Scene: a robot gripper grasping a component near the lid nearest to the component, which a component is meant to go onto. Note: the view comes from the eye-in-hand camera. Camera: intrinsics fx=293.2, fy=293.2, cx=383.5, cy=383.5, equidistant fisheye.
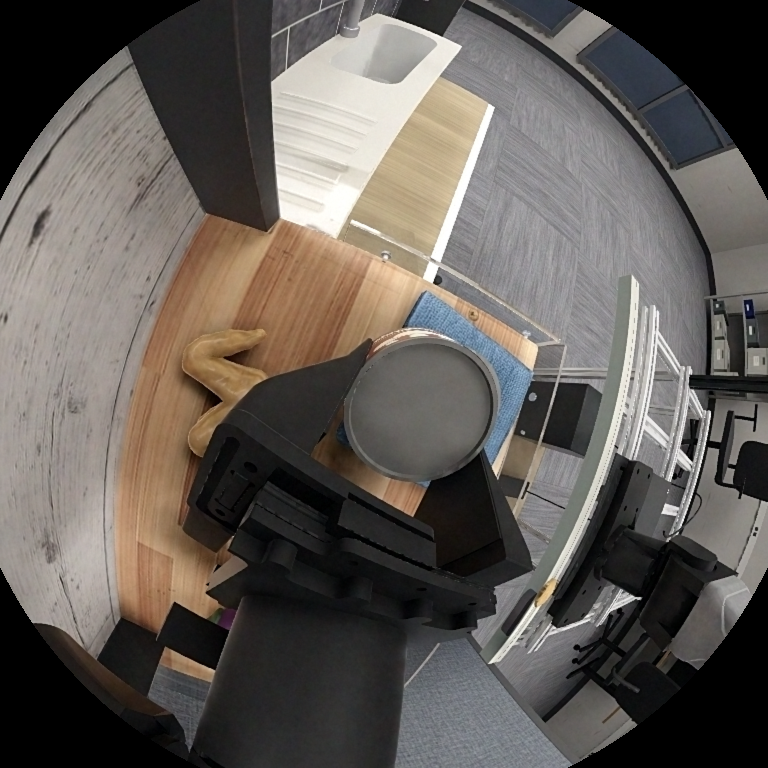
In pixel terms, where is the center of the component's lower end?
(412, 392)
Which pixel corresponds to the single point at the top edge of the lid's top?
(468, 347)
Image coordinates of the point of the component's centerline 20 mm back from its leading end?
(419, 407)
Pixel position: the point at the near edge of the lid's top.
(411, 391)
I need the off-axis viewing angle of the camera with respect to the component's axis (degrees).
22
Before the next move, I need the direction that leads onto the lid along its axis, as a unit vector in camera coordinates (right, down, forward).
[-0.26, -0.04, 0.96]
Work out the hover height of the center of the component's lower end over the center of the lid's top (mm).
12.9
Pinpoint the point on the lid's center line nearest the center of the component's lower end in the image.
(471, 402)
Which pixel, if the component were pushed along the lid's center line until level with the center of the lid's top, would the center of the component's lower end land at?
(404, 390)
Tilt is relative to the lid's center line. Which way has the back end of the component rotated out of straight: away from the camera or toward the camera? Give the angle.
Toward the camera, 9°
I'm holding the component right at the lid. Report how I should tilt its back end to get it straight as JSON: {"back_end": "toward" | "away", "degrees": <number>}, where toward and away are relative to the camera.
{"back_end": "away", "degrees": 9}
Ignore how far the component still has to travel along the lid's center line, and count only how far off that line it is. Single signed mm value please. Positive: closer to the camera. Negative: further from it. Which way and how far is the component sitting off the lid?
35.5
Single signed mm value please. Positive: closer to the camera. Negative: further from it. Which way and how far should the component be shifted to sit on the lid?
-35.5
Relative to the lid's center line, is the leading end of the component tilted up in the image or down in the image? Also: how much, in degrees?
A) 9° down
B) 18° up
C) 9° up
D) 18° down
B
